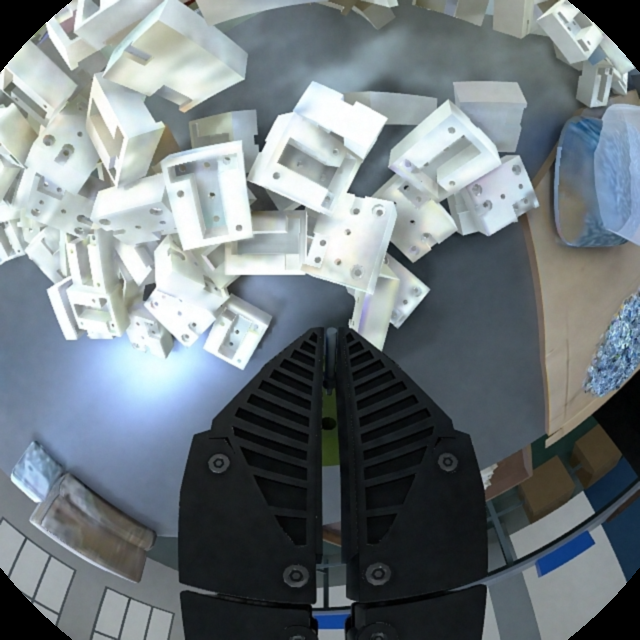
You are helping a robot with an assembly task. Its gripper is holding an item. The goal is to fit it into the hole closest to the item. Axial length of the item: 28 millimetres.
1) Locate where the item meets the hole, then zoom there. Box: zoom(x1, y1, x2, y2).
zoom(210, 290, 390, 470)
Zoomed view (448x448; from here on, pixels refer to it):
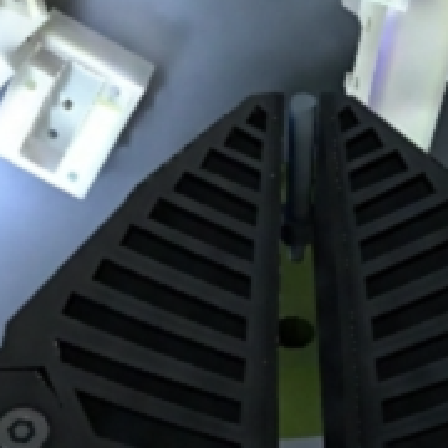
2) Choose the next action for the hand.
Tilt the item's back end 6.0° away from the viewer, pivoting on its leading end. Move the item 6.9 mm away from the viewer. Then guide it straight in.
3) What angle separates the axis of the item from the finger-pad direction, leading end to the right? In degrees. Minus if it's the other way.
-0.6
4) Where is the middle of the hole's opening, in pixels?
(293, 332)
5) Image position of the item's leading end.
(296, 255)
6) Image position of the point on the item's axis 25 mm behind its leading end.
(303, 121)
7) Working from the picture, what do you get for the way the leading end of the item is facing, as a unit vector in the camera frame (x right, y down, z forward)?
[-0.02, 0.84, 0.54]
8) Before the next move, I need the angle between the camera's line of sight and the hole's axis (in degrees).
42.4°
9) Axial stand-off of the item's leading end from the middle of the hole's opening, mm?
24.6 mm
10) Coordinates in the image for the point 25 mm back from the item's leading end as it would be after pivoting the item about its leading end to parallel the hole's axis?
(302, 110)
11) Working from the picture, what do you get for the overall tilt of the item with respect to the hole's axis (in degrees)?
6.0°
